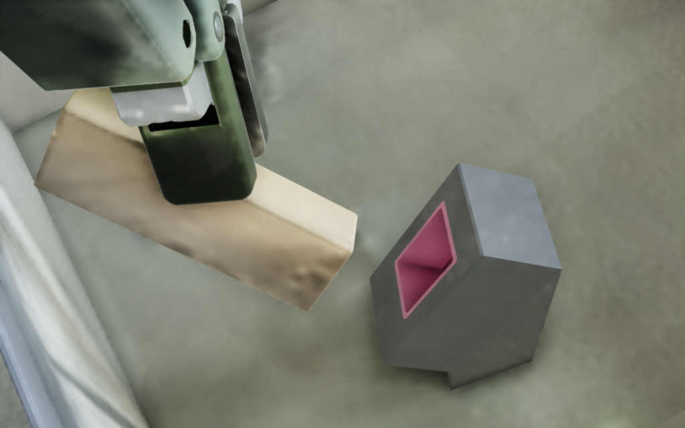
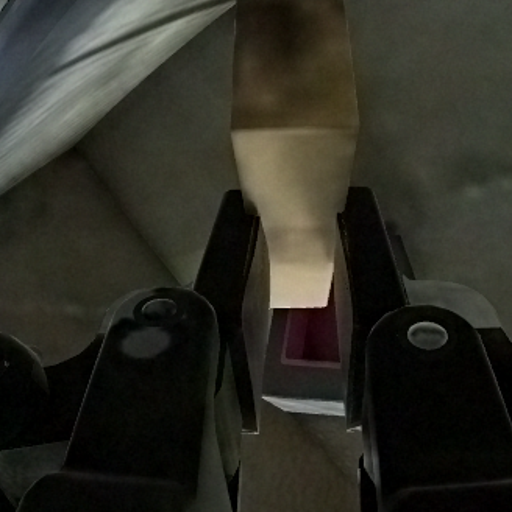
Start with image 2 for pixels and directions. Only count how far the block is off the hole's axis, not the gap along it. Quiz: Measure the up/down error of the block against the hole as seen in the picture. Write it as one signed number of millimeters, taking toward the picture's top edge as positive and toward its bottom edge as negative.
+6 mm
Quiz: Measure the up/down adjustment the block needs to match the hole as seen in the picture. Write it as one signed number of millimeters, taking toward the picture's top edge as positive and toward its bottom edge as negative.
-6 mm
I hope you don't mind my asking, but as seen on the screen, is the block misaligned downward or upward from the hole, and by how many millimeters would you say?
Upward, 6 mm
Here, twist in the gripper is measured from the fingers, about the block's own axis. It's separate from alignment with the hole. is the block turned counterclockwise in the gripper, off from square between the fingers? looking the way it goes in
yes
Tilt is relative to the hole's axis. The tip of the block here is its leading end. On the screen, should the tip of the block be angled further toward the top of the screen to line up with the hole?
No
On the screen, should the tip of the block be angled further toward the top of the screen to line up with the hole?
No
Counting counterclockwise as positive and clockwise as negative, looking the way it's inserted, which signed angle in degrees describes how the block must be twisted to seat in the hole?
-9.5°
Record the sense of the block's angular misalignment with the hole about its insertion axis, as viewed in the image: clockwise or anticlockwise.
anticlockwise
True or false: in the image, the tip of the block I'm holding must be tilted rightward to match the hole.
True
